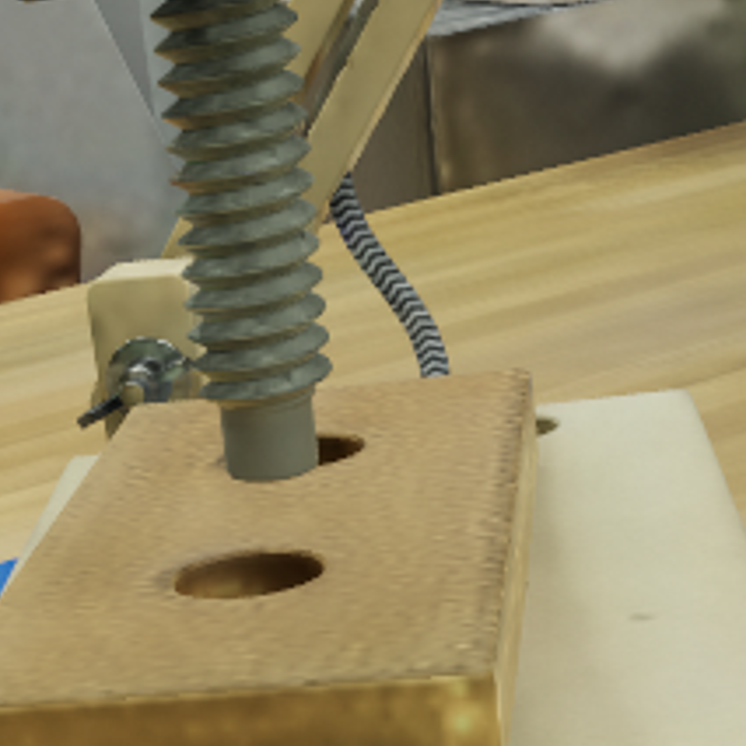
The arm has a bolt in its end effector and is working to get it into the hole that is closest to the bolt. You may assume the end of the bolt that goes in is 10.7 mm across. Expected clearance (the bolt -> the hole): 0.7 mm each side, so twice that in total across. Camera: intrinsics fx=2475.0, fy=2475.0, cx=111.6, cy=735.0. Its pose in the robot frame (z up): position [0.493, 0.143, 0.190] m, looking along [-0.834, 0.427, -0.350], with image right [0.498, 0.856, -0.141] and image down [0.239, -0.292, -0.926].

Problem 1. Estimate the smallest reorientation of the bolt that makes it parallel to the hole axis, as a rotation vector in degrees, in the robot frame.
[0, -1, 0]
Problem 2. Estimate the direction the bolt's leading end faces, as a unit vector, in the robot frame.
[-0.01, -0.01, -1.00]
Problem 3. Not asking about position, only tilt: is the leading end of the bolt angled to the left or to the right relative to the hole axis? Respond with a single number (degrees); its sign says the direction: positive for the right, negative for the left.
-1
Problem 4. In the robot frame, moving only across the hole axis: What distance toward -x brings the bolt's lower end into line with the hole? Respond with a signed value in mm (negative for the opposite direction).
0.8
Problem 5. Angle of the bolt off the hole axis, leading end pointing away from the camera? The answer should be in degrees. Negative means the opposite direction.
0
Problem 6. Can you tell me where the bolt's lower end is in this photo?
(273,471)
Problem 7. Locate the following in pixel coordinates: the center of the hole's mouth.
(248,573)
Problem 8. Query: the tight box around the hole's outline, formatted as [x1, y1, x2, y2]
[174, 549, 323, 597]
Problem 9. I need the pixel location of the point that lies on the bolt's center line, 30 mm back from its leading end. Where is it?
(231,88)
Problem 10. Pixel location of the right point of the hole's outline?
(324,563)
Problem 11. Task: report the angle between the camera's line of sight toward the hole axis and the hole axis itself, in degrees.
73°
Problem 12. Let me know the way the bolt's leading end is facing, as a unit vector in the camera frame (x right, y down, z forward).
[0.13, 0.92, 0.36]
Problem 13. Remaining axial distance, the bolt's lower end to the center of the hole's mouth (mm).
7.8 mm
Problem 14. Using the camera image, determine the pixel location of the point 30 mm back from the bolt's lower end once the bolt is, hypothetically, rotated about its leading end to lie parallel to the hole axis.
(225,88)
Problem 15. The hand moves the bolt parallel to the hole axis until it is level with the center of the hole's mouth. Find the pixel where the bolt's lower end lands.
(284,565)
